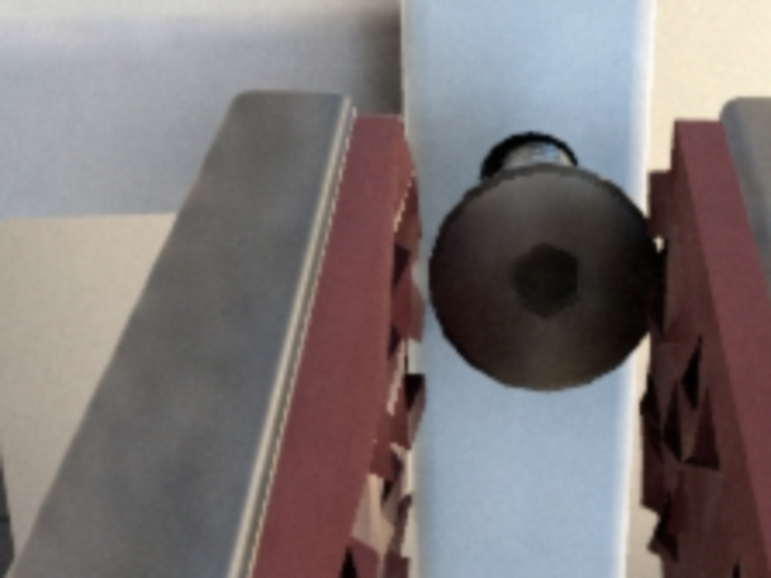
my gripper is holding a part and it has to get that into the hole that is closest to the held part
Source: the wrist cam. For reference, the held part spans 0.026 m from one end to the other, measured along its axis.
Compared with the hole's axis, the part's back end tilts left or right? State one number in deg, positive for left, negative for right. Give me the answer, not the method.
1
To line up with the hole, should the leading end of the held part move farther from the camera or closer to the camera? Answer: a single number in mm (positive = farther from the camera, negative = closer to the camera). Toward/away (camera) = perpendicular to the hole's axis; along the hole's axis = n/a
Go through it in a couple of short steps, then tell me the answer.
Leading end at [536, 180], hole at [529, 177]
Gap along the axis ≈ 5.4 mm
Pushed straight in, it lands at [527, 140]
Its miss has a component of 36.8 px closer to the camera
Scale that way ≈ 14.2 px/mm
Offset = 36.8 / 14.2 = 2.6 mm
Final answer: 2.6
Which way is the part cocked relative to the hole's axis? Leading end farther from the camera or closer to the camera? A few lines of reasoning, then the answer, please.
Leading end at [536, 180]
20 mm back along its center line: [542, 252]
If it were straight, that would be at [575, 370]
The difference has a component of 110.4 px closer to the camera
At about 17.57 px/mm, that's 110.4 / 17.57 = 6.3 mm
Its back end leans asin(6.3 / 20) = 18° that way, so its leading end points farther from the camera
Final answer: Farther
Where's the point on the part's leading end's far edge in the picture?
[543, 219]
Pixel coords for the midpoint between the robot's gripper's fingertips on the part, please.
[532, 277]
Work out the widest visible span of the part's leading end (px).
81 px
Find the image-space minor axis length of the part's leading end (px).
78 px
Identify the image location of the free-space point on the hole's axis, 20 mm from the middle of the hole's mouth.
[564, 353]
